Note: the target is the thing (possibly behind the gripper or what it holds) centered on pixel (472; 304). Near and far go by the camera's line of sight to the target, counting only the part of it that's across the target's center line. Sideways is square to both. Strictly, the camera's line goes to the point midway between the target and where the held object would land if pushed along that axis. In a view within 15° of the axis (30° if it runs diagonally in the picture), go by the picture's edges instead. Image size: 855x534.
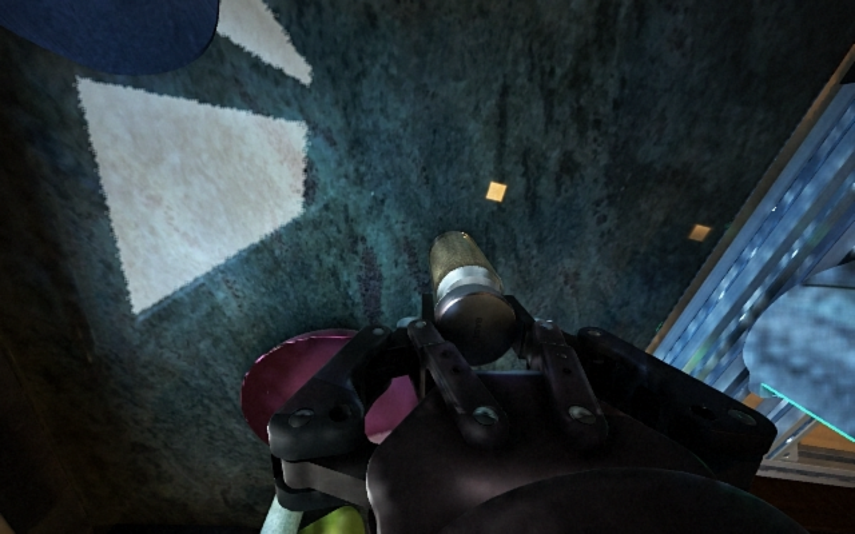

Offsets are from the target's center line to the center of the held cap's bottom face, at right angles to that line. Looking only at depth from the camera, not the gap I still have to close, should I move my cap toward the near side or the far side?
Toward the near side.
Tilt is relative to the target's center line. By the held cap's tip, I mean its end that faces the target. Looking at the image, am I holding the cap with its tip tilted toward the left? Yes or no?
Yes
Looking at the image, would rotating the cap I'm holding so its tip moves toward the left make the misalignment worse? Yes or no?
Yes
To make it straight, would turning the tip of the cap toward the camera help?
Yes
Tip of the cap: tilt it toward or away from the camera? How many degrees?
Toward, 6°
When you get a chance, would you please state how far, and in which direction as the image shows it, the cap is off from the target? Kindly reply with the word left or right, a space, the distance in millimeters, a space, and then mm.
left 4.0 mm
